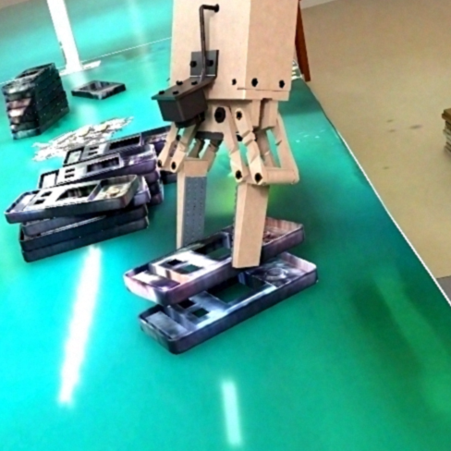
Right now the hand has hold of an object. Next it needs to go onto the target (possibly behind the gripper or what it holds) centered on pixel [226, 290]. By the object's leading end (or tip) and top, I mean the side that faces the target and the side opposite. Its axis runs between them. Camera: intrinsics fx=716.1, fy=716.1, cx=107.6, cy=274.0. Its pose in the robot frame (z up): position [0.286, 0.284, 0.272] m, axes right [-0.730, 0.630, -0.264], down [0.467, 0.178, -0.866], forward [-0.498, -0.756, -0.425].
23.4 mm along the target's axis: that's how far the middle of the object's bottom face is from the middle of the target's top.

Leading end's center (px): (216, 264)
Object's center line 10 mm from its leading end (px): (214, 252)
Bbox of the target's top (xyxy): [133, 246, 321, 343]
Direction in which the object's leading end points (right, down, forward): [0.22, 0.91, 0.36]
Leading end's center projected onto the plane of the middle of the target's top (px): (223, 292)
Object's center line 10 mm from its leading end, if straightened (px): (214, 252)
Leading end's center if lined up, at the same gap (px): (219, 263)
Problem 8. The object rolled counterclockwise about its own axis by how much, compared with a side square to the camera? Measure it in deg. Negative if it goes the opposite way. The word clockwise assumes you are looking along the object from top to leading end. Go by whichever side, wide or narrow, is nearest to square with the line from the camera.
35.9
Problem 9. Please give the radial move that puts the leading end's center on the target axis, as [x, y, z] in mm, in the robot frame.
[-2.7, 0.6, 0.0]
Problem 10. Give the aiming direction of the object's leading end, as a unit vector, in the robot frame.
[0.08, 0.03, -1.00]
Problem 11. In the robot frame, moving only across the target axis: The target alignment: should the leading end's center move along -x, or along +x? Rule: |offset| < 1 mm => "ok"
-x
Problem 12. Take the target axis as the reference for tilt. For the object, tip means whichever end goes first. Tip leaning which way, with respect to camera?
Toward the camera.
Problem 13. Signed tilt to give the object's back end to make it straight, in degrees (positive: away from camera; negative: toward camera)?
-4.4°
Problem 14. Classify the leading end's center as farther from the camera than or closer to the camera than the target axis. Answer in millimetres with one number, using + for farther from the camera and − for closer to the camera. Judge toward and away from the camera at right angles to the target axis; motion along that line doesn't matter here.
-1.4
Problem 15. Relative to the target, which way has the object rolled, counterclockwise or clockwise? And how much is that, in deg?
Counterclockwise, 6.9 degrees
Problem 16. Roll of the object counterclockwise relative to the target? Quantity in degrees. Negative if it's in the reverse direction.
6.9
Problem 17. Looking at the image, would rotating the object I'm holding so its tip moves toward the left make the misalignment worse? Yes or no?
Yes
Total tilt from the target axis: 5.0 degrees
